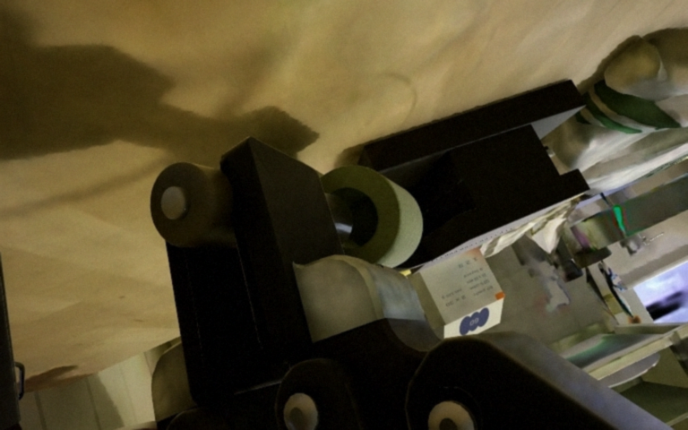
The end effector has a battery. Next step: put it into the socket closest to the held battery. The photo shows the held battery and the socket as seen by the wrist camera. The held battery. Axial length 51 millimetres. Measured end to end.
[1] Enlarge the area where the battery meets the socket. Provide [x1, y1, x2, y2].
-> [140, 120, 410, 390]
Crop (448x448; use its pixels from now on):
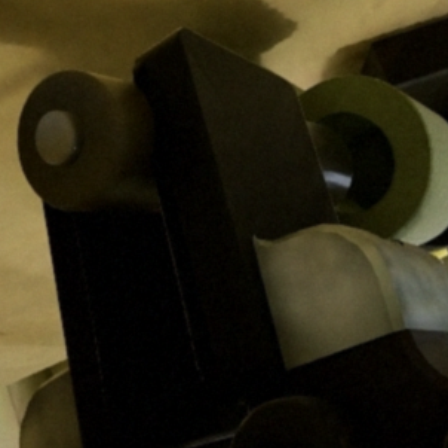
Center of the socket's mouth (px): [345, 161]
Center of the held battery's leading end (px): [315, 168]
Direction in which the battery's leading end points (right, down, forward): [0.43, 0.05, 0.90]
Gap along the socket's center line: 4 mm
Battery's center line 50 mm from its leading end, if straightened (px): [107, 123]
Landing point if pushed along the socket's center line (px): [325, 170]
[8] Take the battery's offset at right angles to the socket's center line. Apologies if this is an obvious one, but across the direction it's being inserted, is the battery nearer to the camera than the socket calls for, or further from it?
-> further
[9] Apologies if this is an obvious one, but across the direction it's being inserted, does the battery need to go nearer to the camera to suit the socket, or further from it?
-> nearer
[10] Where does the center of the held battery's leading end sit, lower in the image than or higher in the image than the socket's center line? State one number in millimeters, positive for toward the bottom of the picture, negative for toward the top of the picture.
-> 2
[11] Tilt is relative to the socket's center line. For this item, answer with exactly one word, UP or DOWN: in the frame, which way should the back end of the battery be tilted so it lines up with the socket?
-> UP
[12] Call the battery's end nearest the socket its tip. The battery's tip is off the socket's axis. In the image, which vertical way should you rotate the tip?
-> Down
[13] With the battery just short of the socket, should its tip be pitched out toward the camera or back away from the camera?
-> Back away from the camera
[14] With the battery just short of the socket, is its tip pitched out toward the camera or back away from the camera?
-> Out toward the camera
